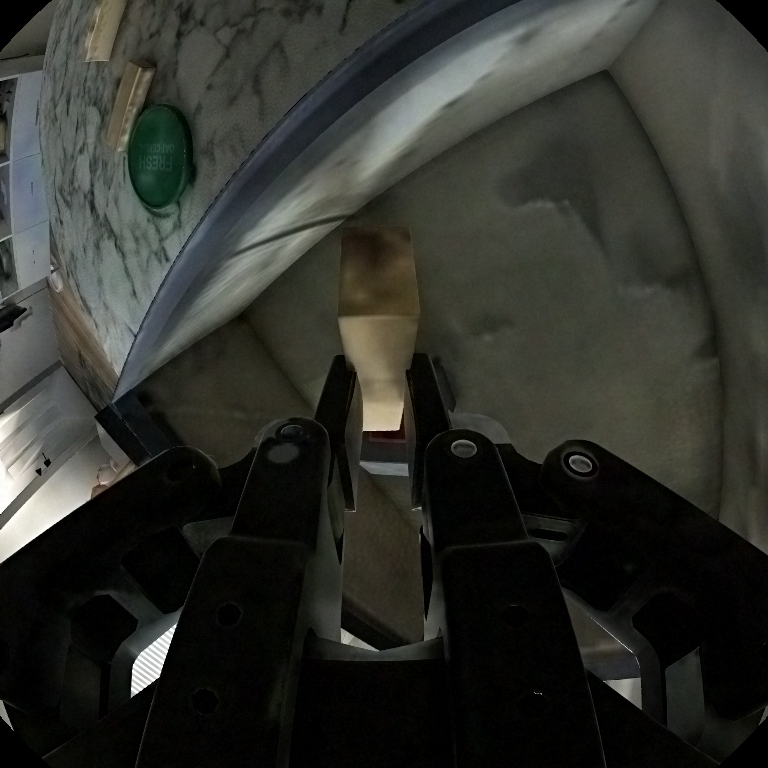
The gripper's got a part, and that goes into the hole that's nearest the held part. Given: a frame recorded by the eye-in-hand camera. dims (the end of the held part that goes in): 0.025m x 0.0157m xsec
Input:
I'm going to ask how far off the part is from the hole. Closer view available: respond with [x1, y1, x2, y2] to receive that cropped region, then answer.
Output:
[210, 200, 540, 530]
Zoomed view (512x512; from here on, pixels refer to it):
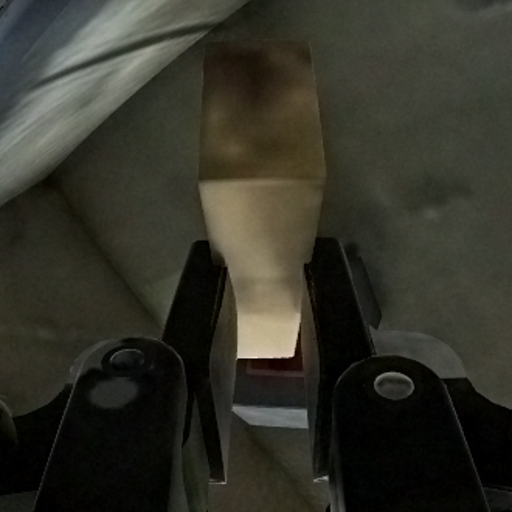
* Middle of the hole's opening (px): (283,328)
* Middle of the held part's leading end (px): (261,311)
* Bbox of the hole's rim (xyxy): [249, 288, 316, 371]
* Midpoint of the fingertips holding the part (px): (265,287)
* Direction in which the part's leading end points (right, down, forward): [0.01, 0.40, 0.92]
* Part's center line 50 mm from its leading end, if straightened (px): (175,188)
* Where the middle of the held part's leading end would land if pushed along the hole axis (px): (286,347)
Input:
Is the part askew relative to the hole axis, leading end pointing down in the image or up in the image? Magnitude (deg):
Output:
Up, 6 deg
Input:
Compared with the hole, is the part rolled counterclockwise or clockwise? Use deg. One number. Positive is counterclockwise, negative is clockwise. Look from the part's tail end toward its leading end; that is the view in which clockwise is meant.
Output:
9
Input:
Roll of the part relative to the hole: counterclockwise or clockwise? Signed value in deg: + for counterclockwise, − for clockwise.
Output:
9
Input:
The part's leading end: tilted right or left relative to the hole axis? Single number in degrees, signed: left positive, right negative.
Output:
16
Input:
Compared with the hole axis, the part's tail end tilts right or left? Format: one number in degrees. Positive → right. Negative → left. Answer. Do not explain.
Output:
16
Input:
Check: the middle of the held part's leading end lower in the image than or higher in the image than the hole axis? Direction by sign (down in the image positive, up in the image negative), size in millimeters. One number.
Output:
6
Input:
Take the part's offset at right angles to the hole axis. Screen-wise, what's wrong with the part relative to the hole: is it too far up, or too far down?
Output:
It's too far down on the screen.
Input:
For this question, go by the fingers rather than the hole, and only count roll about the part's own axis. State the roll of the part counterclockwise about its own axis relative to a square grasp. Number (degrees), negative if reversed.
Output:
2
